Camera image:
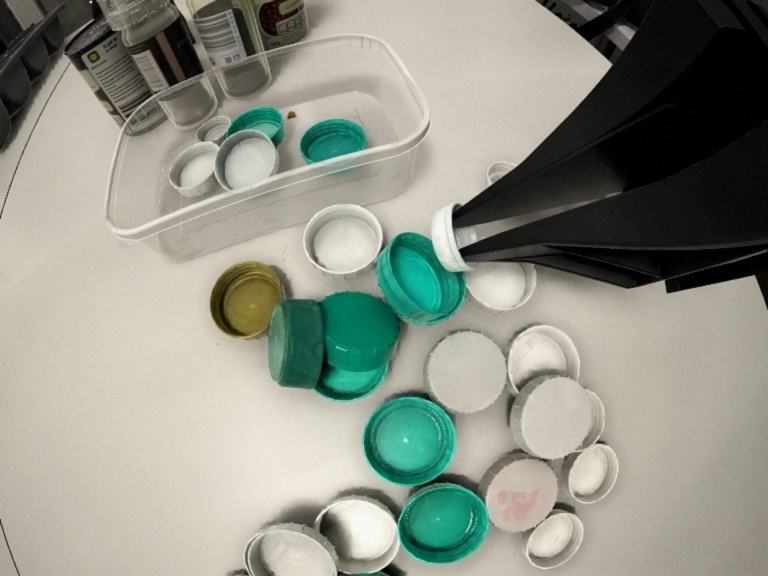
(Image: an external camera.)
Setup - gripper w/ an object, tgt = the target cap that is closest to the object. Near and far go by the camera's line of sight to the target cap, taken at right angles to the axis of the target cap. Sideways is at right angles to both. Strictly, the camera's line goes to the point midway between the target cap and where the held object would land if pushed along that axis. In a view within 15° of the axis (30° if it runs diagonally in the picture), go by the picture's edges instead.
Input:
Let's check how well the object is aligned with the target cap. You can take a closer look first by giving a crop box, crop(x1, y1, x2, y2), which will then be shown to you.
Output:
crop(350, 180, 510, 340)
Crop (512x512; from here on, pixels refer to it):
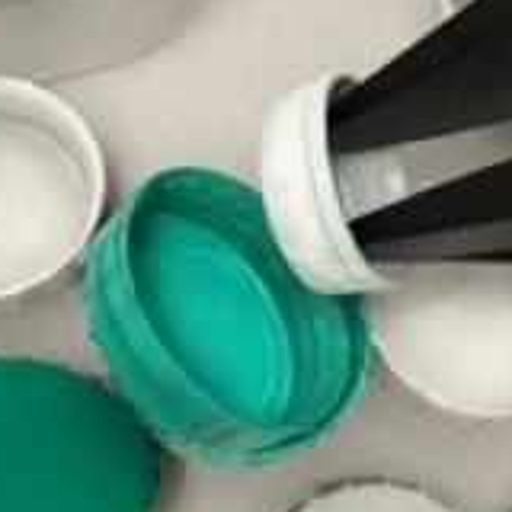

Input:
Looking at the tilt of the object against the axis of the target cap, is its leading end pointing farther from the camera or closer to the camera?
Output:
Closer

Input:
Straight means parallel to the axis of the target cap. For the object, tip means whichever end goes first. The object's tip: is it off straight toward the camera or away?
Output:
Toward, by 7.5°.

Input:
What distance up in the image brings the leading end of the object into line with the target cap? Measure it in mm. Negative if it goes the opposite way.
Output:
-6.2

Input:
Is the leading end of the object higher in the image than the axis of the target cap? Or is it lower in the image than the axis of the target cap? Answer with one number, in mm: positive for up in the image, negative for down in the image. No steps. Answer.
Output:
6.2

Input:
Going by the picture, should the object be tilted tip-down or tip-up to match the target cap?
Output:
tip-down

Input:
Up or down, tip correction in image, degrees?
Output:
Down 19.9°
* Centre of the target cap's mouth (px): (245, 292)
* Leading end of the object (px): (301, 196)
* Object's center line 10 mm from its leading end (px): (372, 179)
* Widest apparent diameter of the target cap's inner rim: 282 px
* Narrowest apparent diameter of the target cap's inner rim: 172 px
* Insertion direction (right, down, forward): [-0.58, 0.41, 0.70]
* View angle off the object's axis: 66.8 degrees
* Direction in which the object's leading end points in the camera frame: [-0.80, 0.16, 0.57]
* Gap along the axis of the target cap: 16.1 mm
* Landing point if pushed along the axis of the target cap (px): (220, 255)
